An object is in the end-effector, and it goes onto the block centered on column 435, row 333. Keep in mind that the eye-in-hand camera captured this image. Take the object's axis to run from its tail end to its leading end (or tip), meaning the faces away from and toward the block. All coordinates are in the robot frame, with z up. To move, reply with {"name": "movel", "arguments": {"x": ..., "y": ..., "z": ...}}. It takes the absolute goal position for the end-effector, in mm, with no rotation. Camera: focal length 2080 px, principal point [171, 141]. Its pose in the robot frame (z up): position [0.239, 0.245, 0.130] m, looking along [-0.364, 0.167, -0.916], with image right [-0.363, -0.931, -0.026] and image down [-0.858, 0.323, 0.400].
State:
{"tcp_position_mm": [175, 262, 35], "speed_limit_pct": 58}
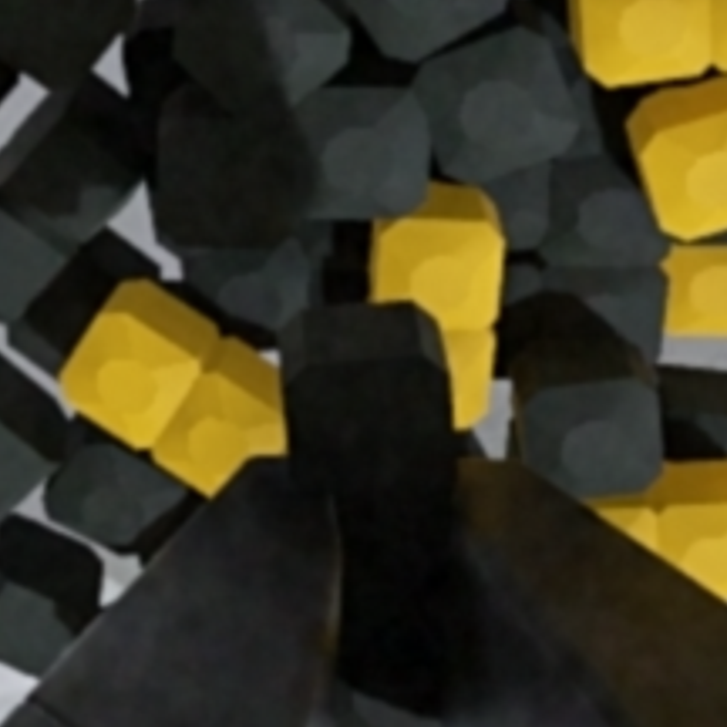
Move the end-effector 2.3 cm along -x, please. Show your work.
Now at [175, 262, 35]
Move by [-23, 0, 0]
x: 175 - 23 = 152
y: 262 + 0 = 262
z: 35 + 0 = 35
=> {"name": "movel", "arguments": {"x": 152, "y": 262, "z": 35}}
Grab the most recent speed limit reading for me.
58%
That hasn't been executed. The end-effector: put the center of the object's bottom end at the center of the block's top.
{"name": "movel", "arguments": {"x": 174, "y": 257, "z": 18}}
